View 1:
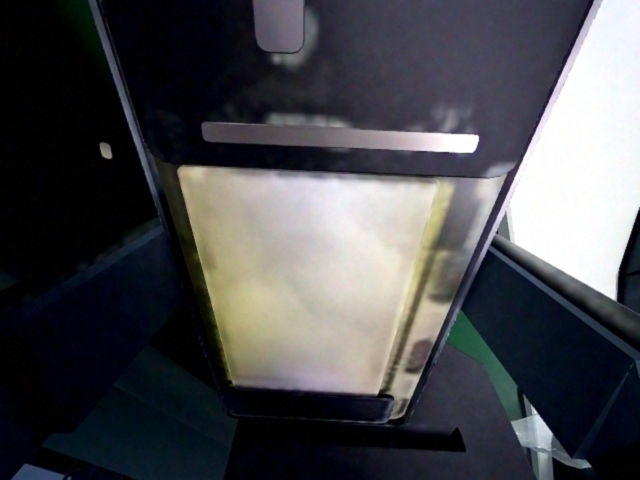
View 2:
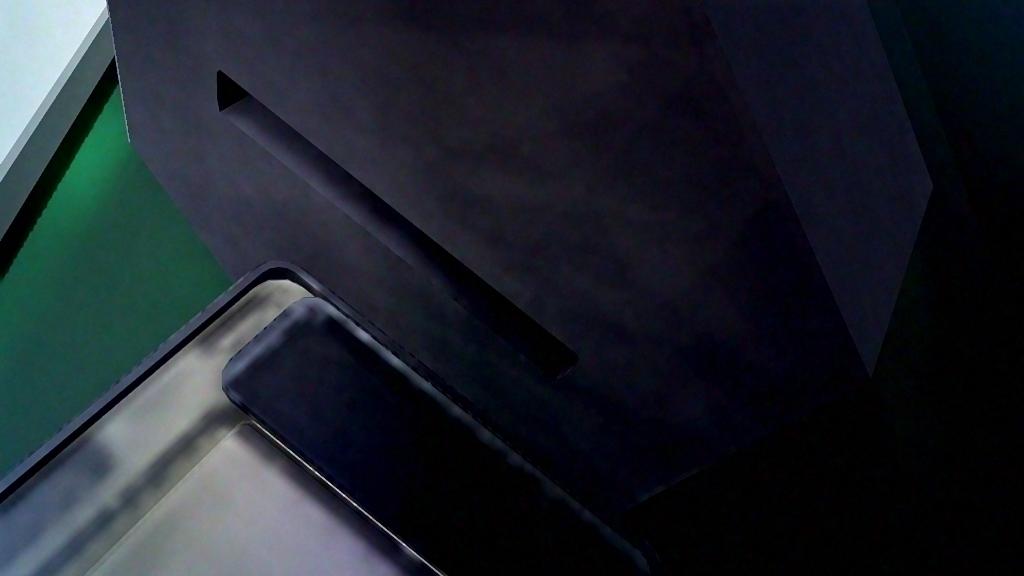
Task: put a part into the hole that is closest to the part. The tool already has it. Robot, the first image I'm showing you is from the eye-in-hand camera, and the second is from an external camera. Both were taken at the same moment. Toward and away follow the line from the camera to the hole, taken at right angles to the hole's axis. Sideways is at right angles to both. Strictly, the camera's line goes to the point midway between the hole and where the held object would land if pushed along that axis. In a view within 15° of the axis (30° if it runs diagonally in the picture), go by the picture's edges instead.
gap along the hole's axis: 17.3 mm
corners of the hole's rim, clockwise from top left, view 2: [216, 67], [581, 358], [557, 383], [217, 110]
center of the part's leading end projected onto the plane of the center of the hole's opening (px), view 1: [314, 428]
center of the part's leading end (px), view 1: [316, 413]
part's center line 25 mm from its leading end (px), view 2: [360, 541]
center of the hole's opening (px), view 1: [378, 433]
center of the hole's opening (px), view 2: [389, 227]
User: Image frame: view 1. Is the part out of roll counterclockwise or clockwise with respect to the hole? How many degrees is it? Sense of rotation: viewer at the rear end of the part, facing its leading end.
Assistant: 0°
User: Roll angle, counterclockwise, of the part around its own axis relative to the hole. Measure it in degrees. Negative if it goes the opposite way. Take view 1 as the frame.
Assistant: 0
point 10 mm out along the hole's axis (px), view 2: [350, 260]
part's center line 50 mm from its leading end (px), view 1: [320, 341]
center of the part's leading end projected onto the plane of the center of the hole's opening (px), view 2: [523, 336]
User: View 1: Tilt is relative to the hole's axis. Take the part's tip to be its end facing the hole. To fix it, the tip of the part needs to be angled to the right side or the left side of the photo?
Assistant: It needs to be angled to the left side.
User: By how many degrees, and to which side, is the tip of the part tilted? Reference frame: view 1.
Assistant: 2° to the right
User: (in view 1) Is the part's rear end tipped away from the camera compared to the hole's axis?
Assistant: yes
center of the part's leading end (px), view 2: [466, 408]
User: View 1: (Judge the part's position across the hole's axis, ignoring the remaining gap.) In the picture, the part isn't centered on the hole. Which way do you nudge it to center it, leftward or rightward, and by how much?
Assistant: Rightward, 28.6 mm
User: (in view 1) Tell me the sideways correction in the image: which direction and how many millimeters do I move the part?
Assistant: Right, 28.6 mm
